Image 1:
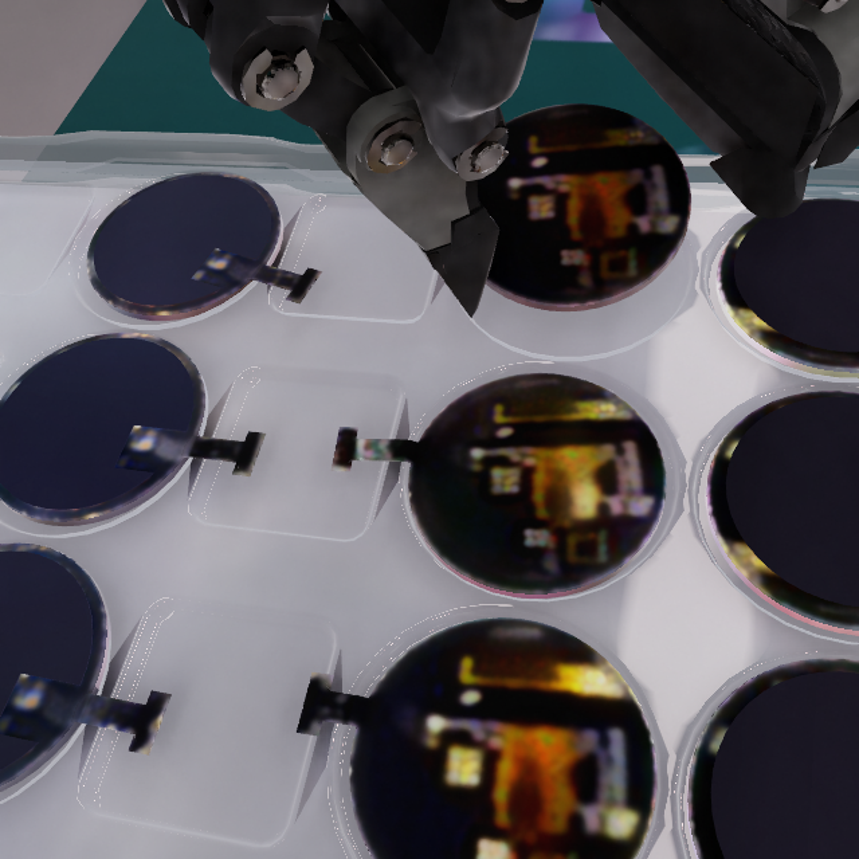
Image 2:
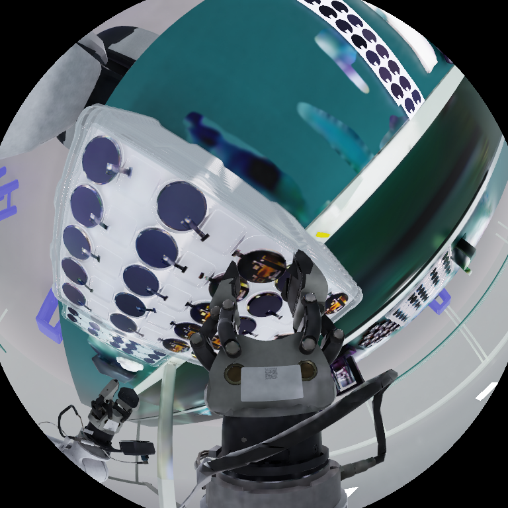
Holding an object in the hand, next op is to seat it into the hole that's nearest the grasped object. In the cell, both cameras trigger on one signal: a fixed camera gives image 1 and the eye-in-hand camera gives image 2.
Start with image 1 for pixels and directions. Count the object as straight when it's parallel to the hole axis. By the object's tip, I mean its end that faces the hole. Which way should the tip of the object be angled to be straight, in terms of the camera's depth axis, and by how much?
Toward the camera, 13°
